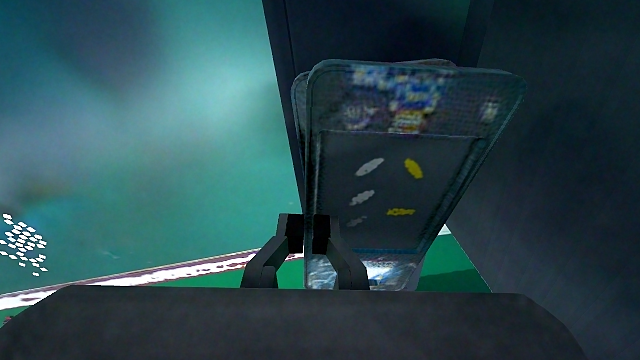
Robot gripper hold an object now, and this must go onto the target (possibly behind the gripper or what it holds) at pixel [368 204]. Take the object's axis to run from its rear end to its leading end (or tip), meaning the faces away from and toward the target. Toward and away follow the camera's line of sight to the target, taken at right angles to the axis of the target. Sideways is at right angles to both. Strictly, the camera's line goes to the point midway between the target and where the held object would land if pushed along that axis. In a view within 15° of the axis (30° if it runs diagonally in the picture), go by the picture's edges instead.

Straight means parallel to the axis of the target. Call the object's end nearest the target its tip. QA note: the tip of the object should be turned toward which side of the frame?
Left
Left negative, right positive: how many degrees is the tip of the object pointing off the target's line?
2.2°
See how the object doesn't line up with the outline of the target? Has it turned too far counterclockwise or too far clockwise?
clockwise
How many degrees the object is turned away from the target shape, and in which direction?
8.2° clockwise
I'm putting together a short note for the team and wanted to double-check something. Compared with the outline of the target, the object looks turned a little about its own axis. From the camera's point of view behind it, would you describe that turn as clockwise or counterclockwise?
Clockwise
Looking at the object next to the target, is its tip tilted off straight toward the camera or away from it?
Its tip is tilted off toward the camera.
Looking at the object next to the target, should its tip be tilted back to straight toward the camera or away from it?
Its tip should be tilted back away from the camera.
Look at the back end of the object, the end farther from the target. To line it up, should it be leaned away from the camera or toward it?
Toward it
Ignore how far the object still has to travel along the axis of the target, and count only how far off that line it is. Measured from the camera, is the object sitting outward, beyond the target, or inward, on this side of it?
Inward
